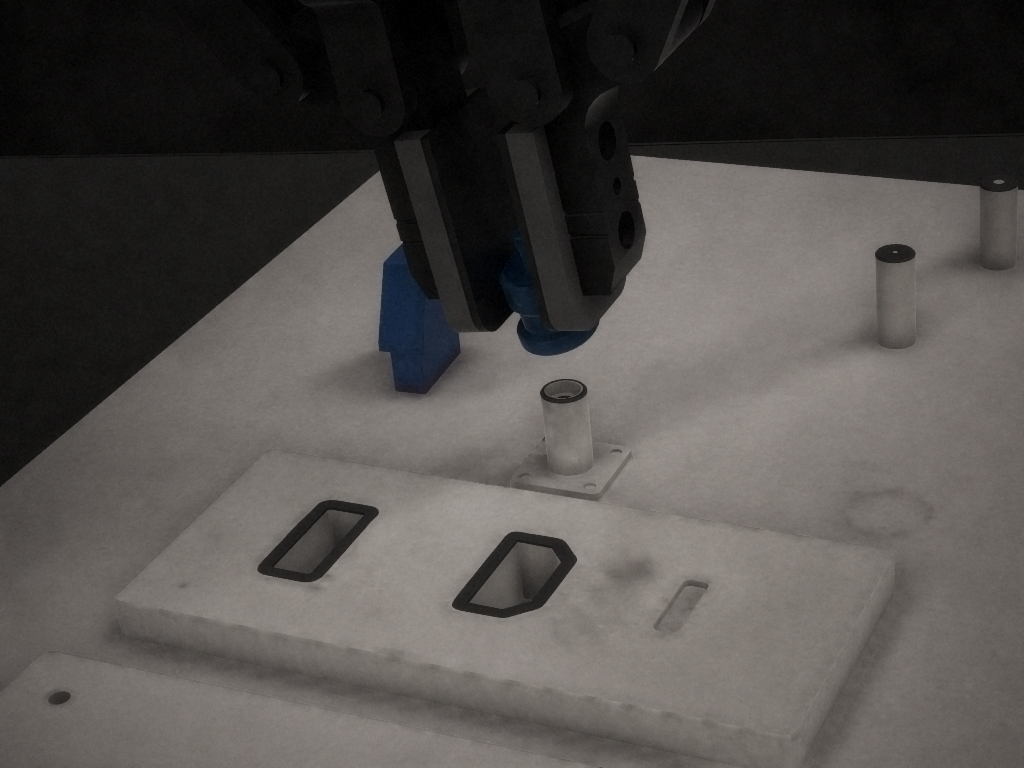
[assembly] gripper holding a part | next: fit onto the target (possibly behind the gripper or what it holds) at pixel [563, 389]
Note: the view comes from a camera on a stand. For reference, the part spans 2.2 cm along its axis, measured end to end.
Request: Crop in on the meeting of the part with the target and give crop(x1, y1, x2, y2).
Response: crop(520, 300, 650, 430)
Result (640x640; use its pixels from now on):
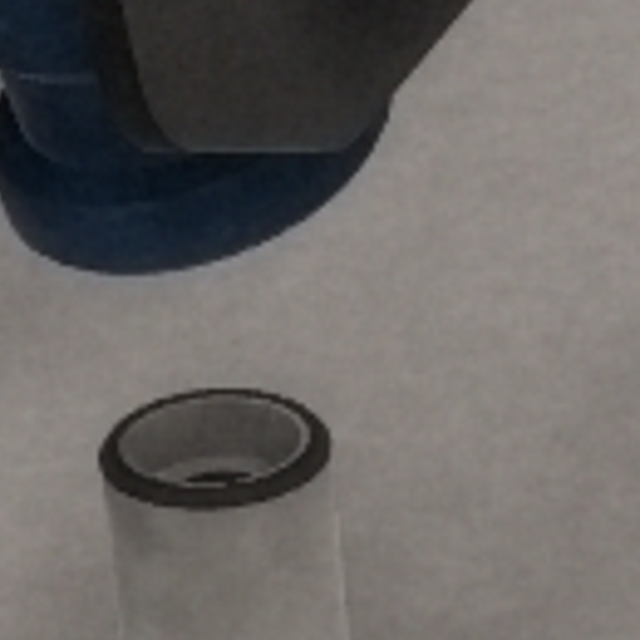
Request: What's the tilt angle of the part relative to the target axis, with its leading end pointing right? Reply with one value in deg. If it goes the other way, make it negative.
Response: 13.5
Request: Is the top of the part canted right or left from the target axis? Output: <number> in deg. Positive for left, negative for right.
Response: 13.5
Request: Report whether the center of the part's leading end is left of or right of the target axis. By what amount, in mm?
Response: right, 0.6 mm
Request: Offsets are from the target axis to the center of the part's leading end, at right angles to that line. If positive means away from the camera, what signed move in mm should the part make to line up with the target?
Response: -2.4 mm
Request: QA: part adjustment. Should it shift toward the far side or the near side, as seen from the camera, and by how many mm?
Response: Near side, 2.4 mm
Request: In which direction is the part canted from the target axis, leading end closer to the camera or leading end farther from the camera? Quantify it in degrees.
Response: farther, 9.0°
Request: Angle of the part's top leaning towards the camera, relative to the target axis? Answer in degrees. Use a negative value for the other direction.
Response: 9.0
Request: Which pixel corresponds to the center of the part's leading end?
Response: (202, 156)
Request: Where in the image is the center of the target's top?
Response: (212, 440)
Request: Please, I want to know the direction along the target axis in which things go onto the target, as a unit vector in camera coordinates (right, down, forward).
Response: [0.09, 0.88, 0.47]
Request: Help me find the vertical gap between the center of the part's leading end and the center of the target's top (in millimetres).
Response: 10.2 mm
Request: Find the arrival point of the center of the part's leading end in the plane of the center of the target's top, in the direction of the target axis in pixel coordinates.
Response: (225, 407)
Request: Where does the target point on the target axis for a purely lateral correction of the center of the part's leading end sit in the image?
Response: (189, 188)
